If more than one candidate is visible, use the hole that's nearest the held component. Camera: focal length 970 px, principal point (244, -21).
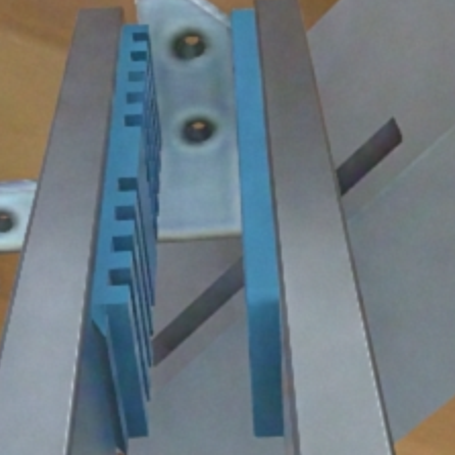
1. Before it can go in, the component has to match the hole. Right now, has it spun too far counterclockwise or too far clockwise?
clockwise

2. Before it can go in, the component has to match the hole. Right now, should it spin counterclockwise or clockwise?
counterclockwise

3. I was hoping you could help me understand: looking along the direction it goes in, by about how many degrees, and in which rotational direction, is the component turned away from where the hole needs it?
7° clockwise

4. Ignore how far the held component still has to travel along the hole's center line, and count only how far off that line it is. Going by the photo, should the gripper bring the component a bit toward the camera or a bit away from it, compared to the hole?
A bit toward the camera, 5 mm.
